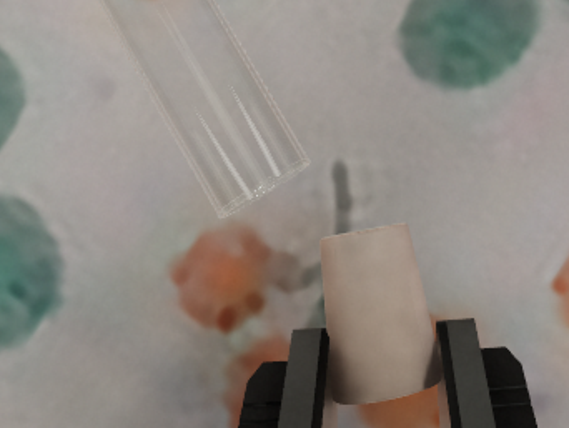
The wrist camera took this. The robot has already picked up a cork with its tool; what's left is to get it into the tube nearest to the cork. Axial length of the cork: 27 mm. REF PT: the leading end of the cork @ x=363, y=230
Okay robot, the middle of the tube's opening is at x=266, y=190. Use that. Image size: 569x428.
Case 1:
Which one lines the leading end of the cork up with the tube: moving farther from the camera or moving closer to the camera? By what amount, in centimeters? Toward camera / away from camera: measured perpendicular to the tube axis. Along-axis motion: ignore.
Can't tell exactly from this view: somewhere between 0.50 cm farther and 2.70 cm farther. A closer look or another angle would help.

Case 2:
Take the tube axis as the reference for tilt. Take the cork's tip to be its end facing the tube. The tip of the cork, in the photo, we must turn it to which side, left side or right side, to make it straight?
left

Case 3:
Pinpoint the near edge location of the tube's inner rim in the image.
x=263, y=189

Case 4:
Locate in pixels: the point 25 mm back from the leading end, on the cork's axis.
x=386, y=378

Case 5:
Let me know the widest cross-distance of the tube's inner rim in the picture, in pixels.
94 px

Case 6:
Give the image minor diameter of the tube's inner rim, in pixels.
5 px

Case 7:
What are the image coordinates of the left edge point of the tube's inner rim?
x=225, y=216

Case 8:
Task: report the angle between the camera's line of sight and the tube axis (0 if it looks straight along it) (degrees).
87°

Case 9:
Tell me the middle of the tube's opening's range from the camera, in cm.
19.7 cm

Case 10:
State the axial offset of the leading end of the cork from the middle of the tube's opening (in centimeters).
1.57 cm

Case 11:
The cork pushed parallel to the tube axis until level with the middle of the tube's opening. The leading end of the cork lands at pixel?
x=318, y=154

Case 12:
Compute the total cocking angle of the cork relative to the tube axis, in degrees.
22°
